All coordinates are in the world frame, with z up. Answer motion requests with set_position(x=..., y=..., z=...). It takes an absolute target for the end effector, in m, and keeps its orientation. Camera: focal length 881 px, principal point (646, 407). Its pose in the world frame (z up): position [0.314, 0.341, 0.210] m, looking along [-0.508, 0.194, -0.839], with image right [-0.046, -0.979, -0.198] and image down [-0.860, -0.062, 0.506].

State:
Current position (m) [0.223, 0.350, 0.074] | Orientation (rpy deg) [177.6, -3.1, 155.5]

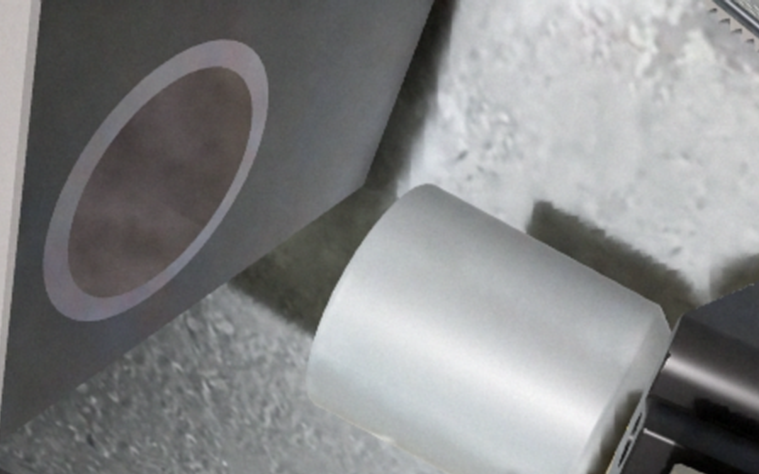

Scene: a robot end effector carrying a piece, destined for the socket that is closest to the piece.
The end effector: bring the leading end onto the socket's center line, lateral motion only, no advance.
set_position(x=0.222, y=0.351, z=0.077)

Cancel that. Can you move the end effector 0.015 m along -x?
set_position(x=0.208, y=0.350, z=0.074)
